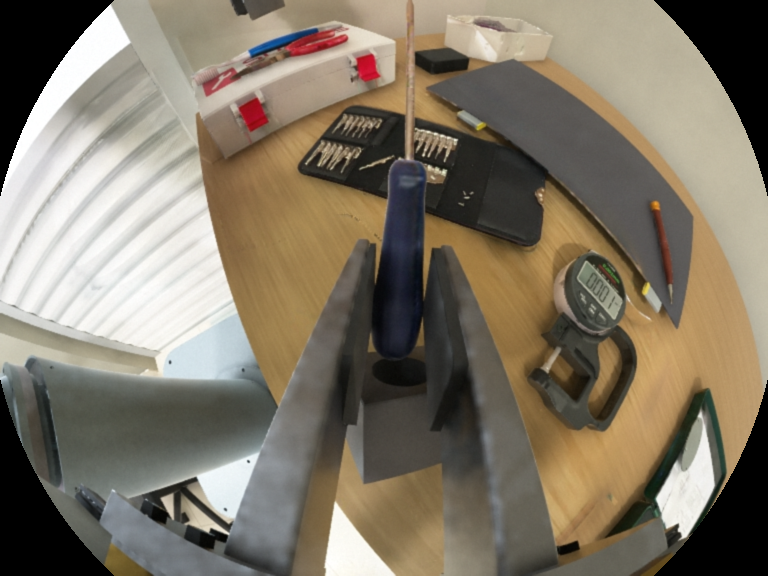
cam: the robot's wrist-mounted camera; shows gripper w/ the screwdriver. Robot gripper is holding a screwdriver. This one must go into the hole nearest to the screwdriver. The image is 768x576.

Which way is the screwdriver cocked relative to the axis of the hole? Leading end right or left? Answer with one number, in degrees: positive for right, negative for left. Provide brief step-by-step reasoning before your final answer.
Leading end at (393, 355)
50 mm back along its center line: (402, 222)
If it were straight, that would be at (399, 222)
The difference has a component of 2.4 px right
At about 2.93 px/mm, that's 2.4 / 2.93 = 0.8 mm
Its back end leans asin(0.8 / 50) = 1° that way, so its leading end points left
So: -1
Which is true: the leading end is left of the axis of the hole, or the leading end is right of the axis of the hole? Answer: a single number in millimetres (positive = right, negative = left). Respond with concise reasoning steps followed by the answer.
Leading end at (393, 355), hole at (401, 370)
Gap along the axis ≈ 2.9 mm
Pushed straight in, it lands at (392, 361)
Its miss has a component of 9.8 px left
Scale that way ≈ 2.63 px/mm
Offset = 9.8 / 2.63 = 3.7 mm
So: -3.7
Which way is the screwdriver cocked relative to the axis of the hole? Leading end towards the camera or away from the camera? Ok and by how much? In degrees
away, 4 degrees
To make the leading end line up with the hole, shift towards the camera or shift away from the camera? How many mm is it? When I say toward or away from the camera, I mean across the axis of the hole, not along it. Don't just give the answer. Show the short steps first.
Leading end at (393, 355), hole at (401, 370)
Gap along the axis ≈ 2.9 mm
Pushed straight in, it lands at (392, 361)
Its miss has a component of 8.0 px away from the camera
Scale that way ≈ 1.22 px/mm
Offset = 8.0 / 1.22 = 6.6 mm
So: towards, 6.6 mm
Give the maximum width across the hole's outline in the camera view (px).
61 px
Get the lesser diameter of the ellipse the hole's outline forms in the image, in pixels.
29 px
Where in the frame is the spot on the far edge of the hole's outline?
(402, 356)
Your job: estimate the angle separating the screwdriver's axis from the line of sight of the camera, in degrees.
60 degrees
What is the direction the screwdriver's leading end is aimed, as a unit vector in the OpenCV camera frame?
[-0.05, 0.96, 0.28]
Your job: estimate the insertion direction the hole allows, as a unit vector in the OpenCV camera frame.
[-0.04, 0.98, 0.21]
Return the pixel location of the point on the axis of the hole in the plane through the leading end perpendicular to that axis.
(402, 363)
